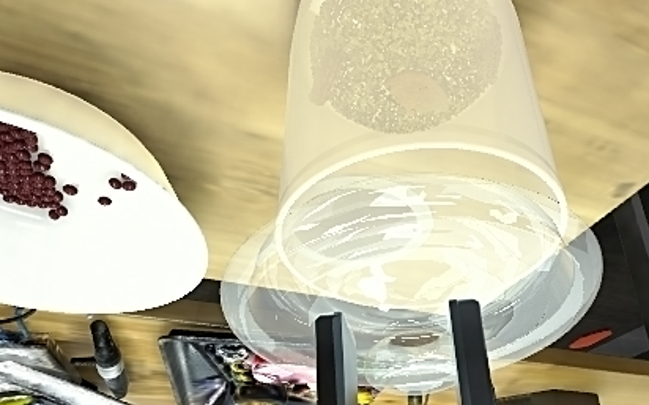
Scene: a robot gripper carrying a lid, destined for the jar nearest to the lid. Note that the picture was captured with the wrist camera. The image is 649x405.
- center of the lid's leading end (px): [407, 274]
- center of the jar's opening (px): [419, 246]
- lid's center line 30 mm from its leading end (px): [418, 380]
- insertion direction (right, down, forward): [-0.04, -0.90, 0.42]
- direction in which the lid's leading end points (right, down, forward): [-0.06, -0.87, 0.48]
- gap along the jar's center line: 19 mm
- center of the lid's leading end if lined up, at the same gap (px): [424, 302]
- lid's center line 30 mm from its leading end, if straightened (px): [414, 383]
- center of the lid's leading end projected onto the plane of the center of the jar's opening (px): [403, 213]

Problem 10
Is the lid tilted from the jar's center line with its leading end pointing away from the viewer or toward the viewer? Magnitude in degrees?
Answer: away, 4 degrees

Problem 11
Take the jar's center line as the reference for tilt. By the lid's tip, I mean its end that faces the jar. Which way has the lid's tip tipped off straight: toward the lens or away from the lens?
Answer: Away from the lens, by 4°.

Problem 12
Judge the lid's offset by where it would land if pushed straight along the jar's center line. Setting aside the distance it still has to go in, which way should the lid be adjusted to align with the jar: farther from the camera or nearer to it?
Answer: Farther

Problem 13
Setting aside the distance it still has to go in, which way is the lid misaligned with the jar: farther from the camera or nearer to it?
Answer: Nearer

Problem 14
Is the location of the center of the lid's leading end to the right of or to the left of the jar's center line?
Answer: left
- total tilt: 4 degrees
